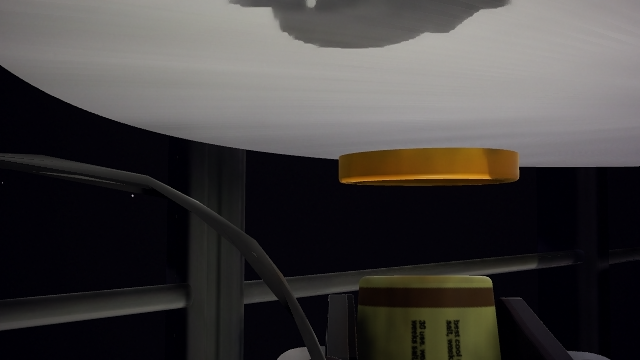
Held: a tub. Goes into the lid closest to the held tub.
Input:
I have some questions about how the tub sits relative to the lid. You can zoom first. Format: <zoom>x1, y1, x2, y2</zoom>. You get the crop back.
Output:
<zoom>280, 100, 540, 360</zoom>
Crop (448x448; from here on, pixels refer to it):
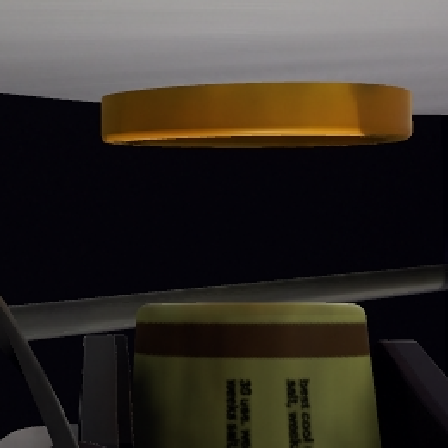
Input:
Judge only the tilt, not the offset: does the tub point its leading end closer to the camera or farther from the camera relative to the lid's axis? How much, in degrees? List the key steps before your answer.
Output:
Leading end at (248, 303)
20 mm back along its center line: (252, 426)
If it were straight, that would be at (248, 424)
The difference has a component of 3.7 px closer to the camera
At about 1.47 px/mm, that's 3.7 / 1.47 = 2.5 mm
Its tail end leans asin(2.5 / 20) = 7° that way, so its leading end points farther from the camera
Answer: Farther, 7°
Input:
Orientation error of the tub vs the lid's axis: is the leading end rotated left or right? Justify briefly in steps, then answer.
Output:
Leading end at (248, 303)
20 mm back along its center line: (252, 426)
If it were straight, that would be at (248, 424)
The difference has a component of 3.8 px right
At about 6.15 px/mm, that's 3.8 / 6.15 = 0.6 mm
Its tail end leans asin(0.6 / 20) = 2° that way, so its leading end points left
Answer: Left
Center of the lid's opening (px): (252, 141)
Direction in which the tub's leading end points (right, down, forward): [0.00, -0.98, 0.18]
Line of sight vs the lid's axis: 87°
